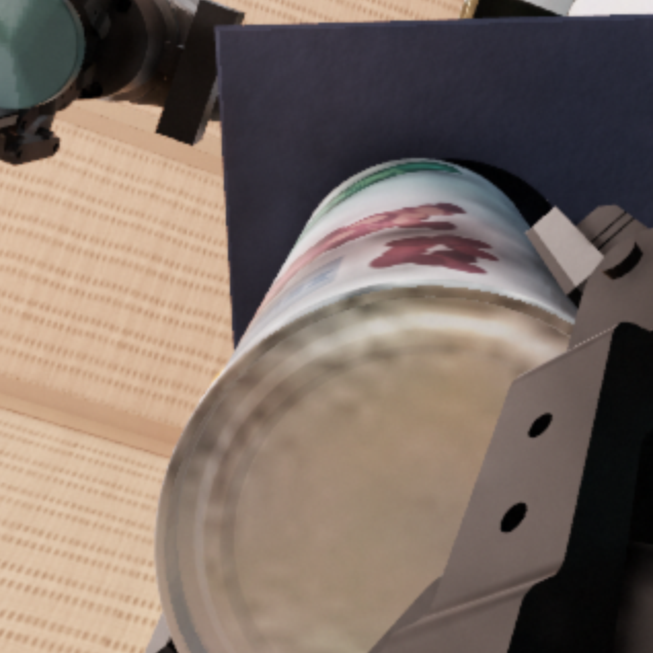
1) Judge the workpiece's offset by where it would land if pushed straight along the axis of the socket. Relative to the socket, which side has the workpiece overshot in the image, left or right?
Left

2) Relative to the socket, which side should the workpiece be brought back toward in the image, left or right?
Right

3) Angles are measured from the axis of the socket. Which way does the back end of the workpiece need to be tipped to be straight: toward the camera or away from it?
The back end needs to be tipped away from the camera.

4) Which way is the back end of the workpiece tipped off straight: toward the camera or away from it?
The back end is tipped toward the camera.

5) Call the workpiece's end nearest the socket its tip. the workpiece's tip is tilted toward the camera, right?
no

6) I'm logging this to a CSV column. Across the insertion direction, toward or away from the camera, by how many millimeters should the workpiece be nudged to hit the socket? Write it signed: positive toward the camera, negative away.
-3.6
